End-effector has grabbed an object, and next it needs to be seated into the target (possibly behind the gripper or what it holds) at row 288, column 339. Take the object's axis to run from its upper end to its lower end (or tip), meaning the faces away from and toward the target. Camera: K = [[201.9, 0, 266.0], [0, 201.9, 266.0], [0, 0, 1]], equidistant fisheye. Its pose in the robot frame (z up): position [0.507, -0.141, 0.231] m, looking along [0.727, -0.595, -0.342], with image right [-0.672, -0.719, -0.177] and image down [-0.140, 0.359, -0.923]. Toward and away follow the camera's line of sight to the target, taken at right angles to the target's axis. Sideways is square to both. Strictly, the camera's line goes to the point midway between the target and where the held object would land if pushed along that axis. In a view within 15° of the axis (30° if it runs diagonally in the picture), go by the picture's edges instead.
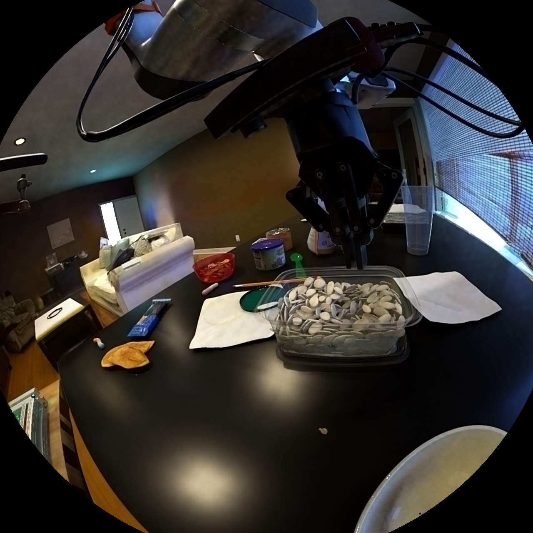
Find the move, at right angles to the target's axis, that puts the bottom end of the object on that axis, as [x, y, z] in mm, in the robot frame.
[20.3, 4.2, 0.0]

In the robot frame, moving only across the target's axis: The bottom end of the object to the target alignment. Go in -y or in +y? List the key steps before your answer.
Move right ≈ -20.1 mm, along [-0.90, -0.44, 0.00]
Move away from the camera ≈ 5.2 mm, along [0.44, -0.90, 0.00]
y: -20.1 × -0.44 + 5.2 × -0.9 = 4.2 mm
Final answer: +y

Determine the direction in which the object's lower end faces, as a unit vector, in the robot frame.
[-0.17, -0.09, -0.98]

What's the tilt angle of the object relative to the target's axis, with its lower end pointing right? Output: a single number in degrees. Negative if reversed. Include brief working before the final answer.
Lower end at (355, 265)
10 mm back along its center line: (353, 257)
If it were straight, that would be at (355, 256)
The difference has a component of 1.7 px left
At about 0.89 px/mm, that's 1.7 / 0.89 = 1.9 mm
Its upper end leans asin(1.9 / 10) = 11° that way, so its lower end points right
Final answer: +11

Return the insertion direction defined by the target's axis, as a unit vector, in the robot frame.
[0.00, 0.00, -1.00]
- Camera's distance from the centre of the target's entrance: 24.8 cm
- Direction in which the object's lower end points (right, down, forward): [0.36, 0.90, 0.26]
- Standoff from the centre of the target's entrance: 31.9 mm
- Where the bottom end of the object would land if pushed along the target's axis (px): (355, 290)
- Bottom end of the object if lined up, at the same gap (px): (338, 264)
